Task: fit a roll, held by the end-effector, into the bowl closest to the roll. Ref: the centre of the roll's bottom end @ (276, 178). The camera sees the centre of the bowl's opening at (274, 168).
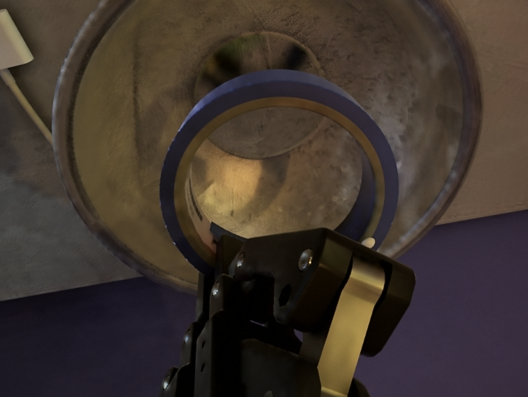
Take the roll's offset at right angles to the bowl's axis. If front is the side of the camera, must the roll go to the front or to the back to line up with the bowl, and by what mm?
To the back, 4 mm.
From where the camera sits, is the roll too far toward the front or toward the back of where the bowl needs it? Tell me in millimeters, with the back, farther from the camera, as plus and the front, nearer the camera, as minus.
-4 mm
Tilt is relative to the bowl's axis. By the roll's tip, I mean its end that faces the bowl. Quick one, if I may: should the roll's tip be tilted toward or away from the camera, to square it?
Toward
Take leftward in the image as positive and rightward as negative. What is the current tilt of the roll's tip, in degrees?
-2°
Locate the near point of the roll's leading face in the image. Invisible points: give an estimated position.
(256, 71)
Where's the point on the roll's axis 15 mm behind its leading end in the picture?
(278, 192)
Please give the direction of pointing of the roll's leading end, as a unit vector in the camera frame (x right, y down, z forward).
[-0.01, -0.43, 0.90]
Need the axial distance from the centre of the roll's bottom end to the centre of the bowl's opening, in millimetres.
14
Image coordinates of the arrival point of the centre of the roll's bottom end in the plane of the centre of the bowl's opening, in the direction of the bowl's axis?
(273, 161)
